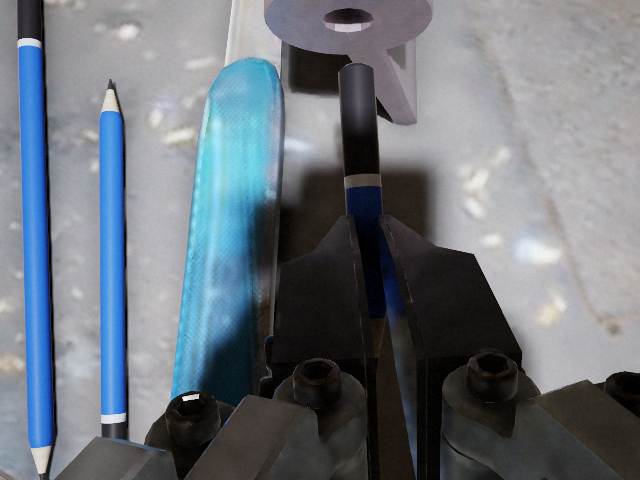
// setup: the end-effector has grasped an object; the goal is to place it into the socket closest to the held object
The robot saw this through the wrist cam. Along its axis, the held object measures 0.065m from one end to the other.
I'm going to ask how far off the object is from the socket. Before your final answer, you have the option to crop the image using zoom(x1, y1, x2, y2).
zoom(230, 10, 480, 260)
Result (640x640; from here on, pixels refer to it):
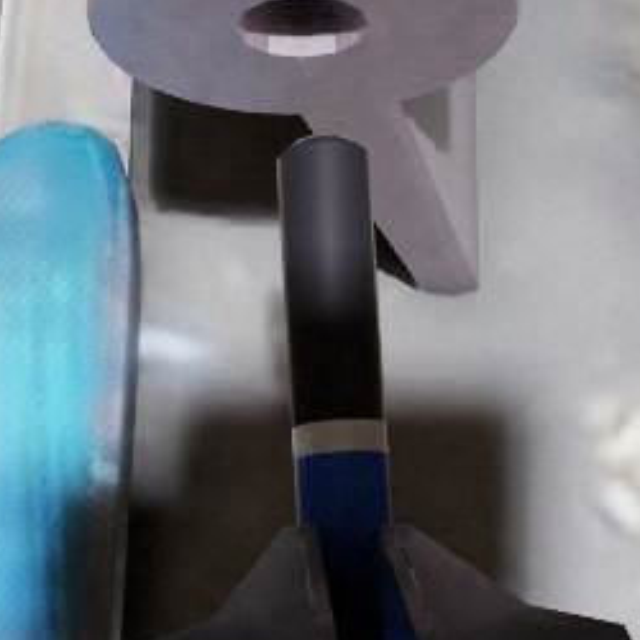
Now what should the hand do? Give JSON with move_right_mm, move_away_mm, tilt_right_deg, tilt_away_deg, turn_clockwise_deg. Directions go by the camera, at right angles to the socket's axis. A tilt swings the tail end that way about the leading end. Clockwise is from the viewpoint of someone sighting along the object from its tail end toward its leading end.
{"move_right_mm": -1.5, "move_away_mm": 1.6, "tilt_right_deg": -3, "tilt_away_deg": -4, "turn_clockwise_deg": 0}
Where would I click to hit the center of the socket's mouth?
(302, 27)
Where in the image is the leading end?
(321, 139)
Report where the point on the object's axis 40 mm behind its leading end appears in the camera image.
(351, 631)
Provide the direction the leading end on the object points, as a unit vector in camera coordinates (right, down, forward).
[-0.06, -1.00, 0.05]
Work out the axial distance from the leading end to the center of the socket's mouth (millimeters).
10.5 mm
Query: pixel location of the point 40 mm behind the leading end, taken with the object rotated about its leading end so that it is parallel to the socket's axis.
(324, 629)
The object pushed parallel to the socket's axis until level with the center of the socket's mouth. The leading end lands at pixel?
(320, 17)
